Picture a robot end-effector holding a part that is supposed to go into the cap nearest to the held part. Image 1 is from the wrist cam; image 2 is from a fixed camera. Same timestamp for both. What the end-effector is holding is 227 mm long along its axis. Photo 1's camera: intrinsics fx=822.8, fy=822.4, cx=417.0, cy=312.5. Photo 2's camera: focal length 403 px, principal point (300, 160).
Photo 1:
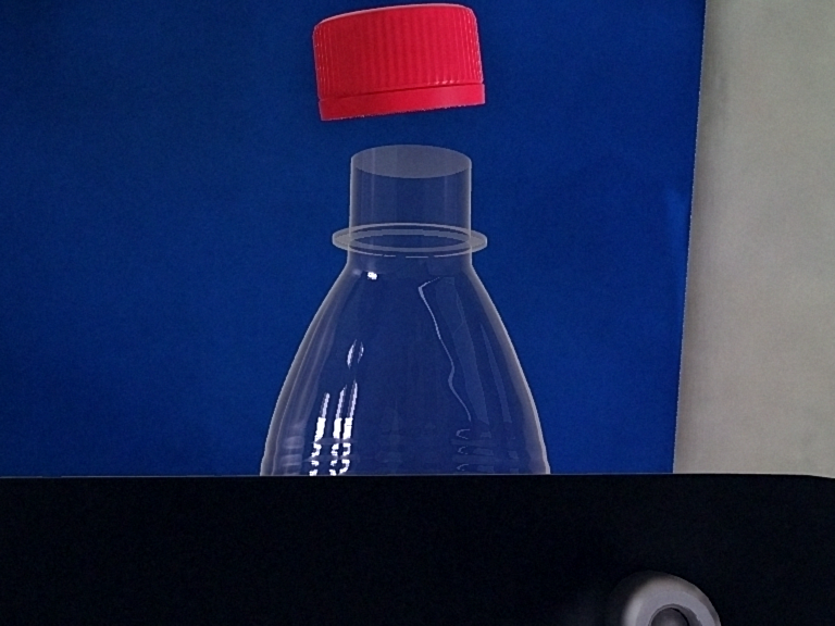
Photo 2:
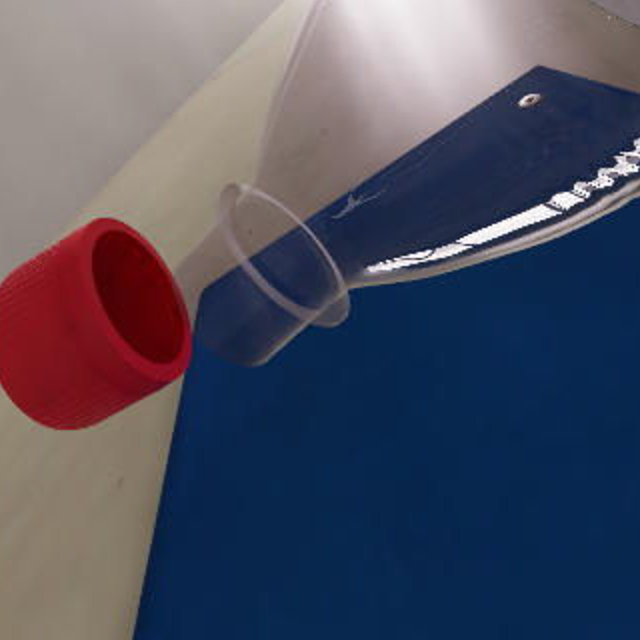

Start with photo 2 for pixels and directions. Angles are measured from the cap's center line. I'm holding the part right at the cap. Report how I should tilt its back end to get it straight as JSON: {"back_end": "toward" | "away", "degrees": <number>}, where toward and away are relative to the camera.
{"back_end": "away", "degrees": 16}
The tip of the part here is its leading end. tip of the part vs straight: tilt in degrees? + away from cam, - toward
+16°
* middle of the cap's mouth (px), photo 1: (402, 111)
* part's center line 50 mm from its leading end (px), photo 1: (406, 401)
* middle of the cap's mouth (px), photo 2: (142, 293)
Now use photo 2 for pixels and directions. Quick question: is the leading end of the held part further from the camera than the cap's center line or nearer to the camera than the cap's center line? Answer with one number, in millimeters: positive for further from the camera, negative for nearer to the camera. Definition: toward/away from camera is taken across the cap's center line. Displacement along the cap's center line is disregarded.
7
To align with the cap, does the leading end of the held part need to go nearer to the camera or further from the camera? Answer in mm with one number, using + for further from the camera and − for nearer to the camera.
-7
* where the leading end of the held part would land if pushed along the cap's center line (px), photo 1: (406, 111)
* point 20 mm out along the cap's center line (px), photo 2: (238, 236)
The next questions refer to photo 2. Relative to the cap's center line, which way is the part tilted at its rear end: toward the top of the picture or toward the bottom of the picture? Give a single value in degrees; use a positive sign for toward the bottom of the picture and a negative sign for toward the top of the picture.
-13
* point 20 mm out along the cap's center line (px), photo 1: (413, 214)
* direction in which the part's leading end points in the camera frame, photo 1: [0.02, -1.00, 0.10]
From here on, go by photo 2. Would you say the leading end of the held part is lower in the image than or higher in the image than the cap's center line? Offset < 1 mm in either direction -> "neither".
lower
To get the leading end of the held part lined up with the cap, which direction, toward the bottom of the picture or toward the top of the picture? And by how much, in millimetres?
up, 10 mm
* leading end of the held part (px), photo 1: (411, 162)
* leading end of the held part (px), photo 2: (227, 305)
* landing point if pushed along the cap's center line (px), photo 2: (180, 332)
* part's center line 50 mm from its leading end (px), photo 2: (419, 119)
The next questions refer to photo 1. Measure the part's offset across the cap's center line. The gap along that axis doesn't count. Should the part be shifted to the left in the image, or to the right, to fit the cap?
It should be shifted to the left.
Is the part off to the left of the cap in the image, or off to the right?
It's off to the right.
